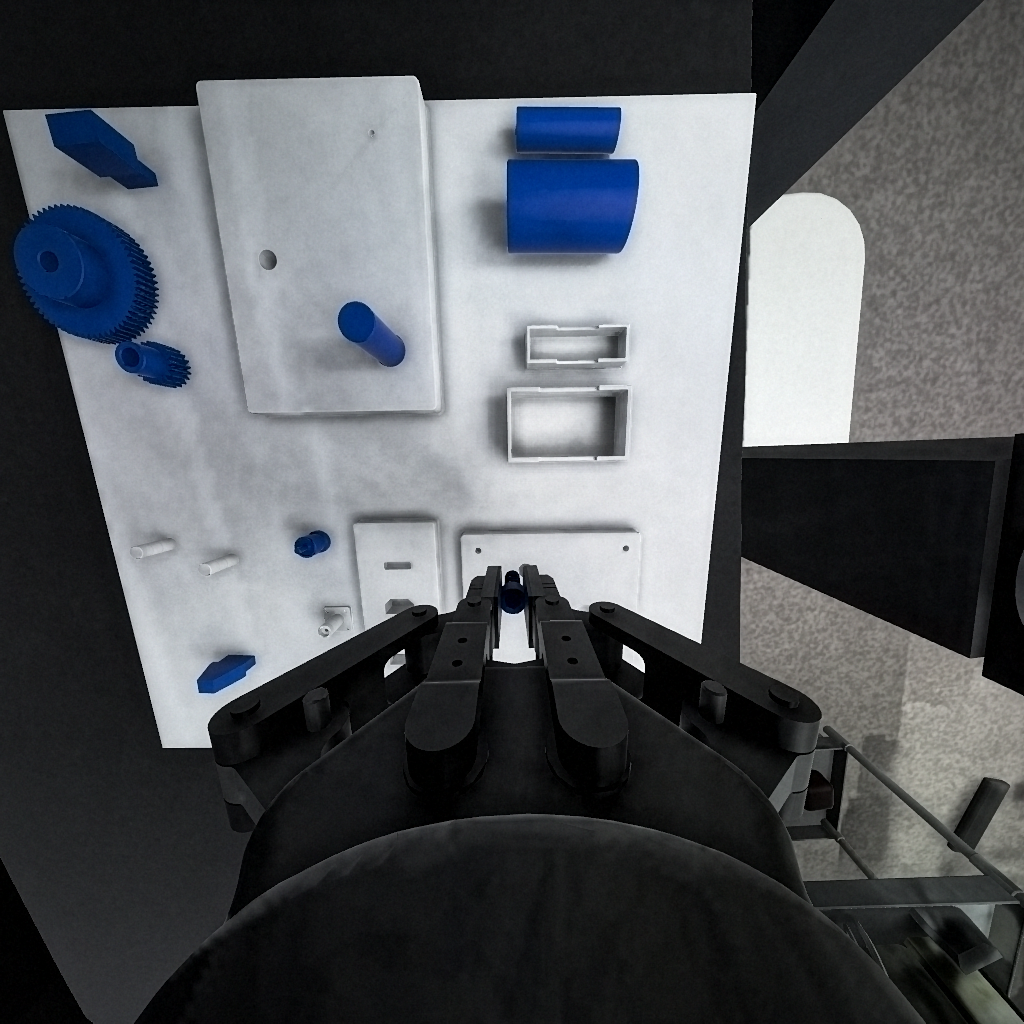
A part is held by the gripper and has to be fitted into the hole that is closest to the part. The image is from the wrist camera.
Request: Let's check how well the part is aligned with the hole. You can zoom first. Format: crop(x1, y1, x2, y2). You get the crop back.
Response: crop(460, 520, 560, 620)
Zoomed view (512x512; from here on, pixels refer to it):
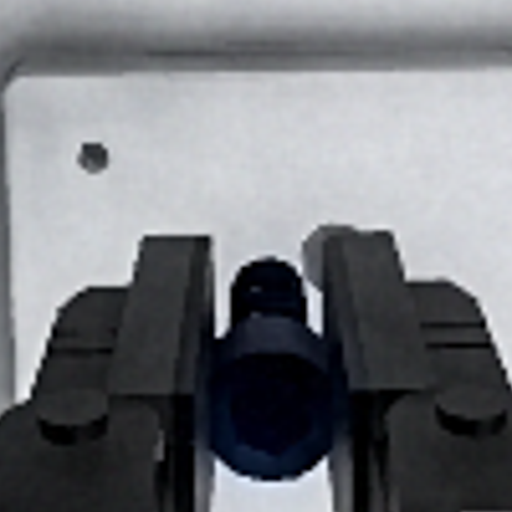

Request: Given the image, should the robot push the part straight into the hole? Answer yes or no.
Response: No. Shift the part 7.8 mm right and 6.4 mm to the far side. Then slide it straight in.

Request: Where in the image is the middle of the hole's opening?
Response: [335, 258]

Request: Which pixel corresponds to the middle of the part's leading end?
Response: [267, 293]

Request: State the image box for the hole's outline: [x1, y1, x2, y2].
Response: [299, 224, 372, 293]

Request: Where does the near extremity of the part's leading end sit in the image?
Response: [265, 256]

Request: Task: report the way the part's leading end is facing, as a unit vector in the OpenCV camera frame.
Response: [-0.01, -0.18, 0.98]

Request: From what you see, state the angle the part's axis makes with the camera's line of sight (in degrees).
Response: 22°

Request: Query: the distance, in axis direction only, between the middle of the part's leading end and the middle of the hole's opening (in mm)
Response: 25.8 mm

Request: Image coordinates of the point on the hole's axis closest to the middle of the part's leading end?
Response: [345, 347]

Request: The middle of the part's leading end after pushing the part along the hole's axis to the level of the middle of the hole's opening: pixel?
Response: [268, 211]

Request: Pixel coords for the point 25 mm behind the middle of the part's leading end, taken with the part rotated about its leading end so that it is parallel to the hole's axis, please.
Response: [267, 400]
